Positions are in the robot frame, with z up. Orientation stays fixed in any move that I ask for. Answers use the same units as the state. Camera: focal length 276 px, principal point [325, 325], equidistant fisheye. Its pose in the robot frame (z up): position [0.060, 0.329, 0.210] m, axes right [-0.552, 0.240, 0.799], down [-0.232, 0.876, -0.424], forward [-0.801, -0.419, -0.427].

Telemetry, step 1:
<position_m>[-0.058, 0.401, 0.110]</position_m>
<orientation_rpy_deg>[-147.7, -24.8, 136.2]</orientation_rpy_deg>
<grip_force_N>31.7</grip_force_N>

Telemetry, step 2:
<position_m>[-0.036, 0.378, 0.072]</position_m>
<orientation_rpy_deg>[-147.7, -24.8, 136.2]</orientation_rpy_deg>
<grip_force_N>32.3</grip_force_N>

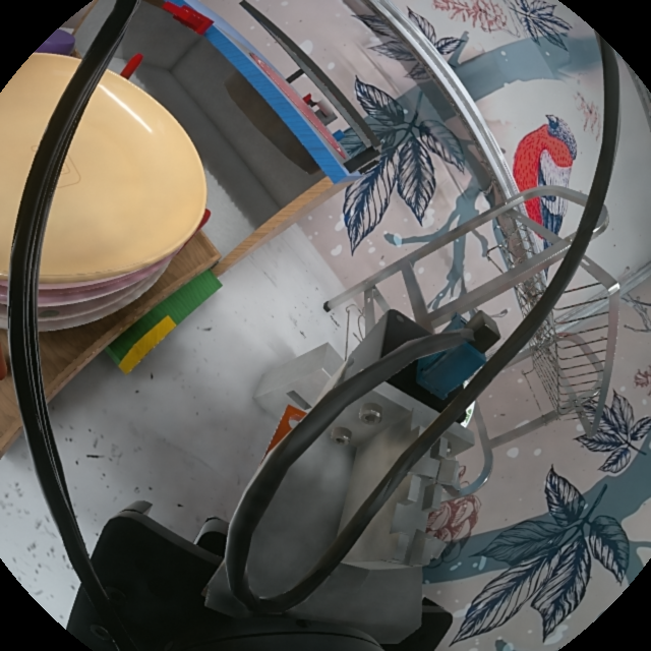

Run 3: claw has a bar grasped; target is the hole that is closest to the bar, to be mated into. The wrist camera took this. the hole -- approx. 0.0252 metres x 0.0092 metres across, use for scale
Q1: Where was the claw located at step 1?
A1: [-0.058, 0.401, 0.110]
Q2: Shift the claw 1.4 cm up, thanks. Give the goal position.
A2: [-0.036, 0.378, 0.086]
